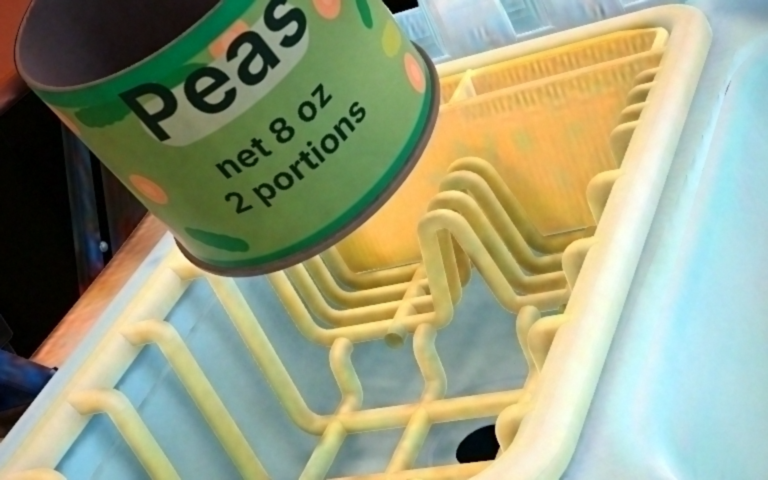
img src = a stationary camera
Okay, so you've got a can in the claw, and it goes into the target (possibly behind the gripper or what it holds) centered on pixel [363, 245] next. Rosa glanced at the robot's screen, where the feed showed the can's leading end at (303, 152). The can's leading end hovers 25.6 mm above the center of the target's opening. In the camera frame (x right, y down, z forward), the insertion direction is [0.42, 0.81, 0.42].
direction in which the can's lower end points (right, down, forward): [0.50, 0.61, 0.61]
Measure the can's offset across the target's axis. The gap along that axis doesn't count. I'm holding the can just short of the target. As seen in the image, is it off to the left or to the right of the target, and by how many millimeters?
To the left, 2 mm
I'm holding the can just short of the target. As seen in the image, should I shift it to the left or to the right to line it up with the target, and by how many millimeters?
To the right, 2 mm
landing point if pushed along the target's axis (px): (355, 250)
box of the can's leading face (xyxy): [175, 37, 441, 278]
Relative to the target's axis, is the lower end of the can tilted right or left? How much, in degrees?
right, 10°
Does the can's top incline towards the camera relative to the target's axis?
yes
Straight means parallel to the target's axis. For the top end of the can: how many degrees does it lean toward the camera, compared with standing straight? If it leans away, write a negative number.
+14°
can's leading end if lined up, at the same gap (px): (312, 148)
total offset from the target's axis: 2 mm
